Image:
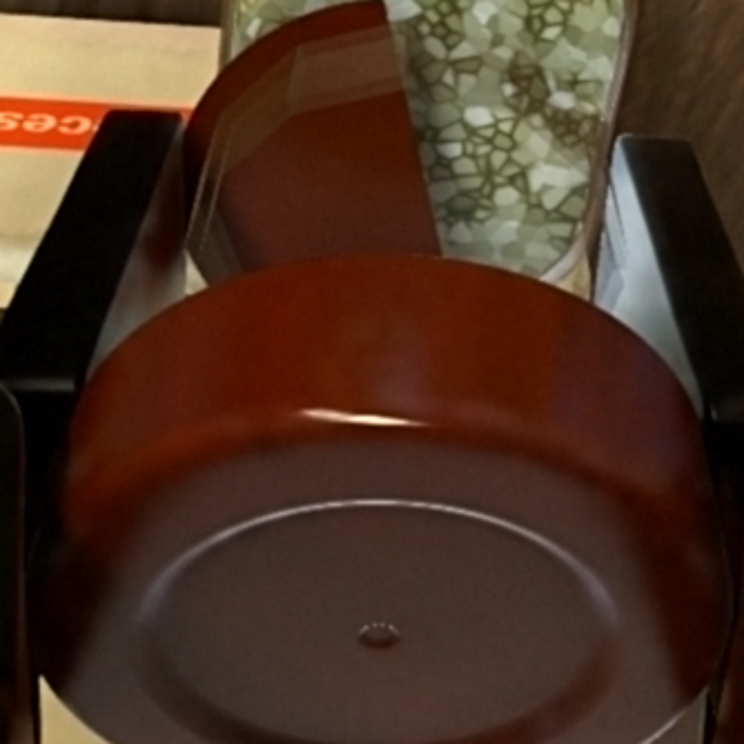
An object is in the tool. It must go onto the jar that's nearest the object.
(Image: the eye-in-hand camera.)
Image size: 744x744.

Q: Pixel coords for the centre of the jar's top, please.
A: [404, 268]
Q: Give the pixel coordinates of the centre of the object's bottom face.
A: [386, 476]
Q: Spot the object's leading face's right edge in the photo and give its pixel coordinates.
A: [700, 485]
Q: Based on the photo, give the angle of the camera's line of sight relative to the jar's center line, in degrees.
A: 40 degrees
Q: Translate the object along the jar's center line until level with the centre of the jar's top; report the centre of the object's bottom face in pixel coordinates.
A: [399, 265]
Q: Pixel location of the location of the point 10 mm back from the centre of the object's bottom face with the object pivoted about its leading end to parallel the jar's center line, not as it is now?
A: [378, 605]
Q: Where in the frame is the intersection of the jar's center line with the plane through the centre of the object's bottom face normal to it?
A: [392, 479]
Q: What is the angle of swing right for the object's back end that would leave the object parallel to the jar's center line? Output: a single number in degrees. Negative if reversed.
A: -1
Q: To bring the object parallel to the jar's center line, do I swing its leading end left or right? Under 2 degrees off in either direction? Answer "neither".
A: neither
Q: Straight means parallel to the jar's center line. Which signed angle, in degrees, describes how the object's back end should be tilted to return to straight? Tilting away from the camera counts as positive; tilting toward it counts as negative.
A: -7°
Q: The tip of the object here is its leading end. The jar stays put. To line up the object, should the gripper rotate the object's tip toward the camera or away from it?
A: Rotate the tip 7° away from the camera.
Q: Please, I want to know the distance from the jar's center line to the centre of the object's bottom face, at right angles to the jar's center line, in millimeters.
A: 0.5 mm
